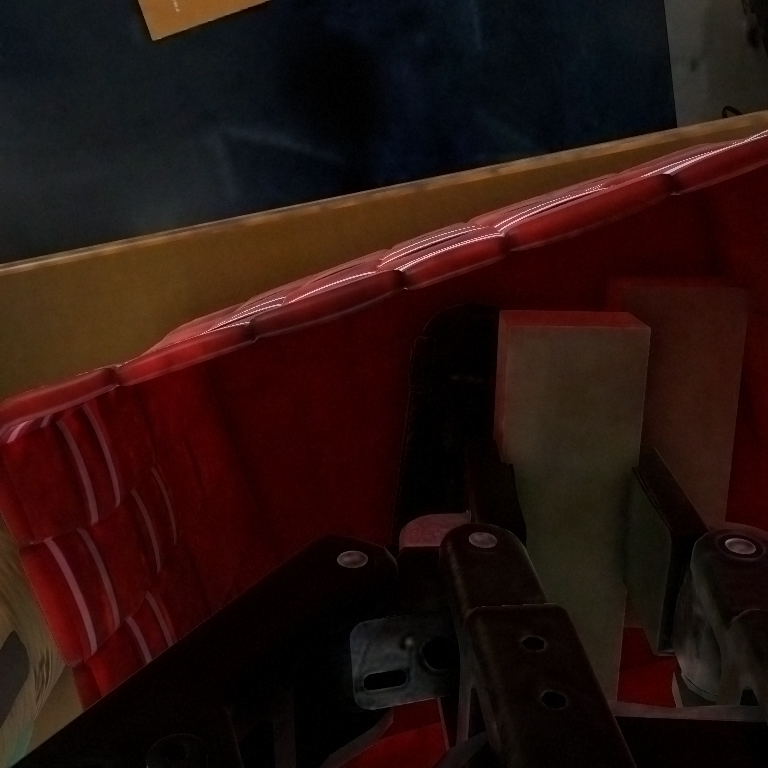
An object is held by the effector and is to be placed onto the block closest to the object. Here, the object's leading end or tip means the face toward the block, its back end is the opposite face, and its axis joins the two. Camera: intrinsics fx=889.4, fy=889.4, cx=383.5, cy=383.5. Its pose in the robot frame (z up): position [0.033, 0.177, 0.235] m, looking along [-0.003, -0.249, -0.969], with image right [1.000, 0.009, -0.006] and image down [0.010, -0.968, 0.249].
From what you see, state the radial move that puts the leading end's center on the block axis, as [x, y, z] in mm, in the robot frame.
[26.3, 3.8, 0.0]
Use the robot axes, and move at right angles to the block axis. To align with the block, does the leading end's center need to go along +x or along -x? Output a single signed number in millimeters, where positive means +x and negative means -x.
26.3
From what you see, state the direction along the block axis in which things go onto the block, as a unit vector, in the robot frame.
[0.00, 0.00, -1.00]
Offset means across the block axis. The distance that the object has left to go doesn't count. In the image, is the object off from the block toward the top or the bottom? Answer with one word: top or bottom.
bottom
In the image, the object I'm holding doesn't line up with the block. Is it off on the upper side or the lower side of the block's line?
lower
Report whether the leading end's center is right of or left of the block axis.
left
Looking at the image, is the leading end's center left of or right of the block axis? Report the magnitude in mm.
26.4 mm left
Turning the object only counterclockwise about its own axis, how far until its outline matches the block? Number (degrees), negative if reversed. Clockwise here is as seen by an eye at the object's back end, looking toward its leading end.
0
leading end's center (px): (551, 501)
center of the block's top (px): (671, 465)
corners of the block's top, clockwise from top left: (622, 283), (754, 284), (715, 630), (596, 629)
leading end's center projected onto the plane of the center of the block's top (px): (542, 481)
